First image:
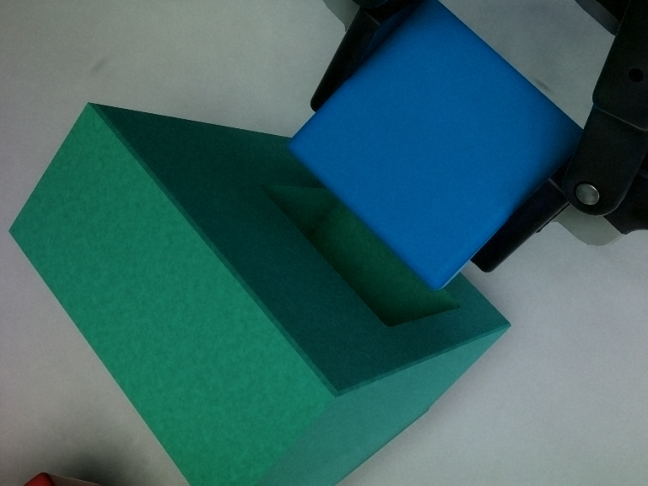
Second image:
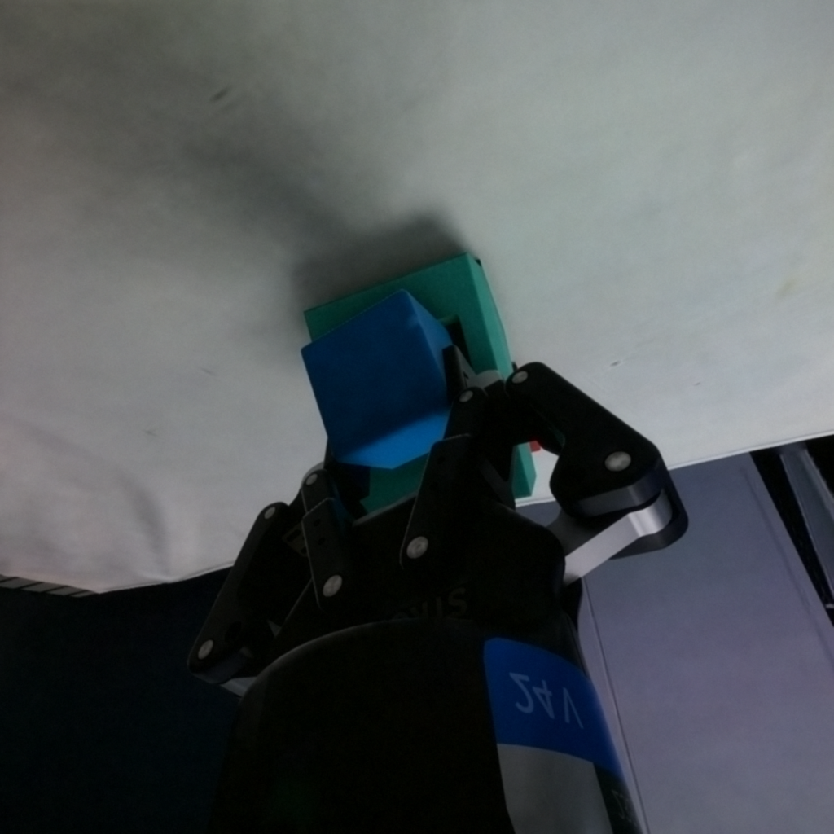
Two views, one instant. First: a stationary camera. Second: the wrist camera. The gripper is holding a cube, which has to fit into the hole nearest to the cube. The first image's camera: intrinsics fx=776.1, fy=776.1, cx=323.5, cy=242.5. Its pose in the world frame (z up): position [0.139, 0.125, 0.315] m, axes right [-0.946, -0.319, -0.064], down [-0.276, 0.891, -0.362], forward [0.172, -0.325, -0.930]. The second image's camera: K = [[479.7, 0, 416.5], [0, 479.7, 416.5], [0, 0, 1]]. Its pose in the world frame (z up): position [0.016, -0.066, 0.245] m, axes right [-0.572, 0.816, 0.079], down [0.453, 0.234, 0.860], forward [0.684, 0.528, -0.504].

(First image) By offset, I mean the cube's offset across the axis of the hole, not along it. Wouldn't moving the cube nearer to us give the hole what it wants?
No

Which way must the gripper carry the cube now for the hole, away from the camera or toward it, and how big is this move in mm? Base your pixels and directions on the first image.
Away from the camera, 7 mm.

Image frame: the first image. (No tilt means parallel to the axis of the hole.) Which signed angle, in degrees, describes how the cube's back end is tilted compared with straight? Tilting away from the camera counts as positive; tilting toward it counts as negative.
+16°

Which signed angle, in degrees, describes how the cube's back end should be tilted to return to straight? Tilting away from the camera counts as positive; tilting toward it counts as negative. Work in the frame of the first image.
-16°

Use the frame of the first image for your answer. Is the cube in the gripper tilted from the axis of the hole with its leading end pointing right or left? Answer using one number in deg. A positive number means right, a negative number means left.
-4

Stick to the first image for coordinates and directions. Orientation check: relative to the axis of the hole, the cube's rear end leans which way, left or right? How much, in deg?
Right, 4°

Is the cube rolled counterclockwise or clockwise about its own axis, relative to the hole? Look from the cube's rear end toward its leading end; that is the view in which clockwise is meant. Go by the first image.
Counterclockwise
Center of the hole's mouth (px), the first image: (365, 249)
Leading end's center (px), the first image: (369, 225)
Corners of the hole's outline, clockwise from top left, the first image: (257, 183), (349, 190), (461, 306), (387, 327)
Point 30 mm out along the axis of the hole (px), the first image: (436, 167)
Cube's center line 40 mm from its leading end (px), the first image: (477, 114)
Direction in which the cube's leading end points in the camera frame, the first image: [-0.69, 0.72, 0.09]
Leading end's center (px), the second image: (419, 399)
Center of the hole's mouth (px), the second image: (421, 381)
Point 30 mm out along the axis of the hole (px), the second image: (401, 384)
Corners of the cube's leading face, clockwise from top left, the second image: (358, 376), (446, 328), (488, 425), (391, 470)
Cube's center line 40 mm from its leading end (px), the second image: (380, 380)
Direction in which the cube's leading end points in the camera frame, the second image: [0.39, 0.15, 0.91]
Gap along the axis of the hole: 8 mm
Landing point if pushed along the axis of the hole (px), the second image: (424, 397)
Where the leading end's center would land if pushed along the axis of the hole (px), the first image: (350, 247)
